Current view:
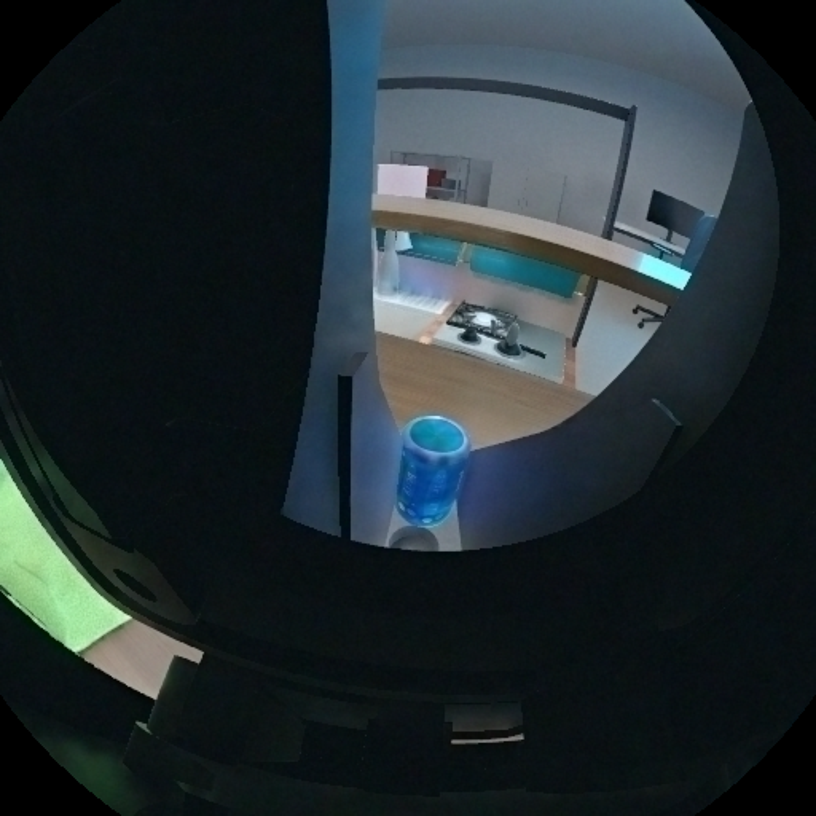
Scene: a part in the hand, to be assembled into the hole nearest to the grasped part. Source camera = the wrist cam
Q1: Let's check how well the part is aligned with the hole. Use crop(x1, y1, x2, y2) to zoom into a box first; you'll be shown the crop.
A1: crop(330, 400, 540, 610)
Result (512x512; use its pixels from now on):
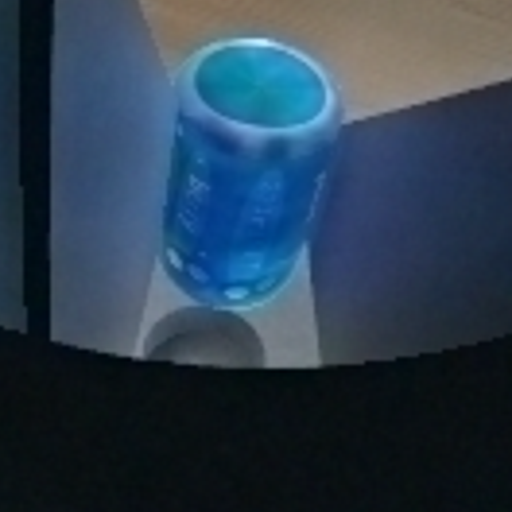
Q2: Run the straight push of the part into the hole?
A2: No. Swing the part's top 4 deg nearer to the camera, pivoting on its lower end. Then slide it straight in.
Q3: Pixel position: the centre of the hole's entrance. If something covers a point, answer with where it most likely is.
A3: (204, 359)
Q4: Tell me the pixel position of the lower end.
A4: (225, 257)
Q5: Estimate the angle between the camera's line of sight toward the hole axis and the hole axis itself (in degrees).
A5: 27
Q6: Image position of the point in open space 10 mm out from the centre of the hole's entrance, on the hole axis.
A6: (209, 334)
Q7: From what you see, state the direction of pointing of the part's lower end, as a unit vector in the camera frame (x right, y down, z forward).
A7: [-0.11, 0.80, 0.59]
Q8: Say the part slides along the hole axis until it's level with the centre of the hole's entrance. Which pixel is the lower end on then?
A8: (206, 357)
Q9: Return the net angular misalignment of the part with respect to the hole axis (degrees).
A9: 4
